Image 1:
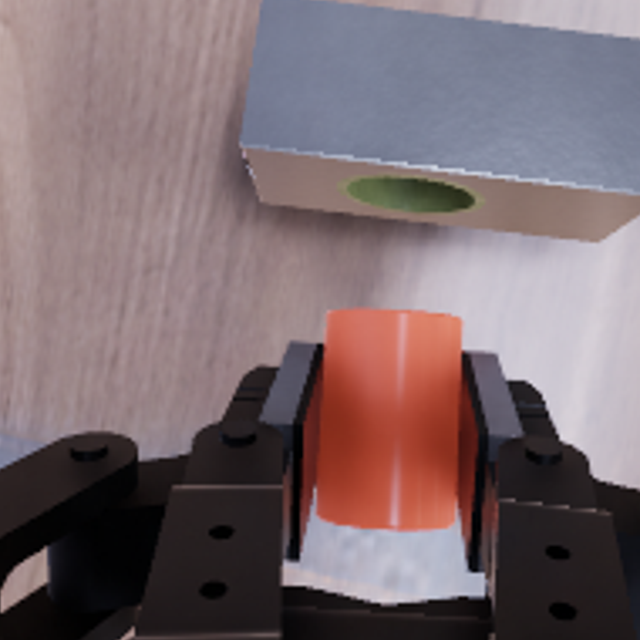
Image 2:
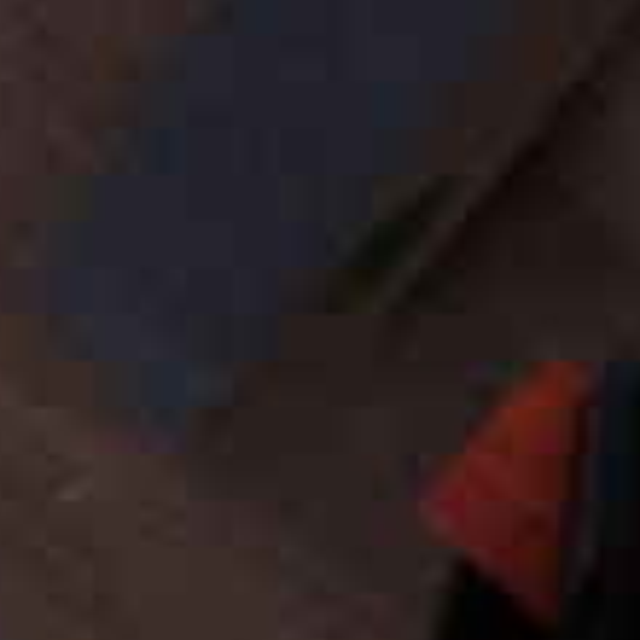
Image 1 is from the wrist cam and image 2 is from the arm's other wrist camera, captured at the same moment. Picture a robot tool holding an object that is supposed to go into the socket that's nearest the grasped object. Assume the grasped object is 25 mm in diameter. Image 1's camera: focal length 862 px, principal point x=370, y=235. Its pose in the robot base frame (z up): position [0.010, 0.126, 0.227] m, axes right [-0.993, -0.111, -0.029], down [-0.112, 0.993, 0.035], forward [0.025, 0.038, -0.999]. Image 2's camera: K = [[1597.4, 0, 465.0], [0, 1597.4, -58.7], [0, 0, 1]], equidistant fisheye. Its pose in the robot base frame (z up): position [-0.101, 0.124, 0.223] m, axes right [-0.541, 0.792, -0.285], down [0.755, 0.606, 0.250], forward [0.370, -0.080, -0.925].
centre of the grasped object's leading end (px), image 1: x=394, y=316
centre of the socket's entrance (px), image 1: x=410, y=195
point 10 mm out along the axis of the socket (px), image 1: x=405, y=243
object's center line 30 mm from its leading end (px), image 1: x=386, y=486
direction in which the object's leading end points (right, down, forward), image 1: [0.05, -0.98, 0.18]
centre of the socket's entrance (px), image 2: x=395, y=243
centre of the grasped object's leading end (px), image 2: x=490, y=434
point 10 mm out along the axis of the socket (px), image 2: x=450, y=298
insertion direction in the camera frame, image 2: [-0.70, -0.65, 0.30]
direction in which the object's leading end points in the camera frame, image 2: [-0.74, -0.60, 0.31]
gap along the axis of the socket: 26.5 mm
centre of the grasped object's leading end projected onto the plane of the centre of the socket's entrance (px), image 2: x=334, y=276
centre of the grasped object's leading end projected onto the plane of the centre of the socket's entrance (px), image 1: x=409, y=177

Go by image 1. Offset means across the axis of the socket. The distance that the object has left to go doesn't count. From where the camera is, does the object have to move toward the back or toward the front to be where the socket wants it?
back

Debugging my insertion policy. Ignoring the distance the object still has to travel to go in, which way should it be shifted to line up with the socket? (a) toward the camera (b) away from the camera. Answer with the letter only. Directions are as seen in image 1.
b

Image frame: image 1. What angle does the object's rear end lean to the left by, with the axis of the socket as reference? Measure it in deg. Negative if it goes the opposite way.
-4

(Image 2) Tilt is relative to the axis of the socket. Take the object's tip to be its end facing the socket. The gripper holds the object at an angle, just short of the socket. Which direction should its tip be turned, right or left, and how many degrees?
Right, 4 degrees
